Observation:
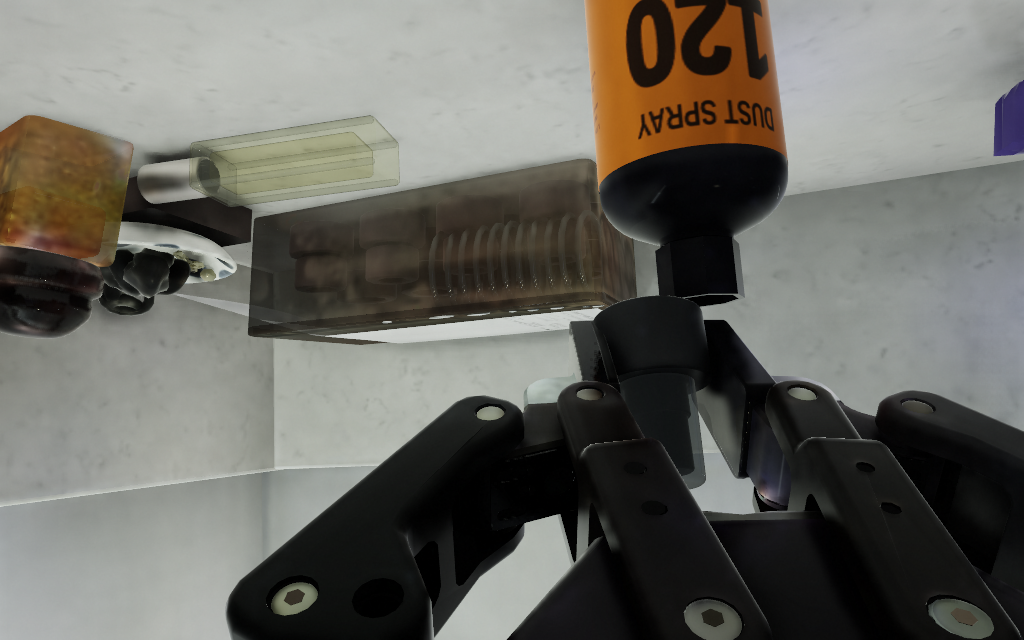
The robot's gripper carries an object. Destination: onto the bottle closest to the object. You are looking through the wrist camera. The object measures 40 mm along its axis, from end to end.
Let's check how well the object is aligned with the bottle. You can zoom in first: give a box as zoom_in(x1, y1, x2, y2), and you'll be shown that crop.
zoom_in(510, 210, 820, 520)
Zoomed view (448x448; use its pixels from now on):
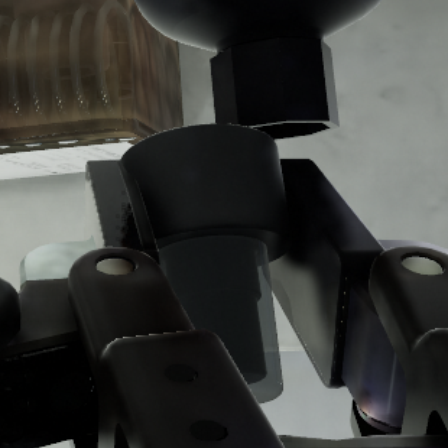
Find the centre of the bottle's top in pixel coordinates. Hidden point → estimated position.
x=277, y=131
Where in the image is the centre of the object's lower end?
x=197, y=156
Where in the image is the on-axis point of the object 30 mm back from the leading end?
x=219, y=333
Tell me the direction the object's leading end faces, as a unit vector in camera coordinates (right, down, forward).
[-0.03, -0.91, 0.41]
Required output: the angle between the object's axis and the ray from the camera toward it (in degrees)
66°
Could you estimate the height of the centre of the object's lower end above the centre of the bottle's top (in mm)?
4.5 mm
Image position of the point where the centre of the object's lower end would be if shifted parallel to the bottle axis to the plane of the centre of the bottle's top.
x=194, y=129
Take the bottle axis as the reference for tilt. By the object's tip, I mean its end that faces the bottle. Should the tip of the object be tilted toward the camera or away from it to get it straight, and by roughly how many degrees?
Toward the camera, 16°
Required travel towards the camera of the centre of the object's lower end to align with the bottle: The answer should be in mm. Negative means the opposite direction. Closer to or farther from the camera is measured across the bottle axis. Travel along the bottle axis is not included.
-11.0
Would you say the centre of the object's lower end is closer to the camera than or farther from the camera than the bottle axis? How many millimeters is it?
closer, 11.0 mm
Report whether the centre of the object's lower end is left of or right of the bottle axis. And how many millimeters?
left, 13.6 mm
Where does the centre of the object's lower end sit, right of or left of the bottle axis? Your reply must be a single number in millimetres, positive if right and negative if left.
-13.6
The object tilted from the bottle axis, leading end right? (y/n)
no
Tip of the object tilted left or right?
Left
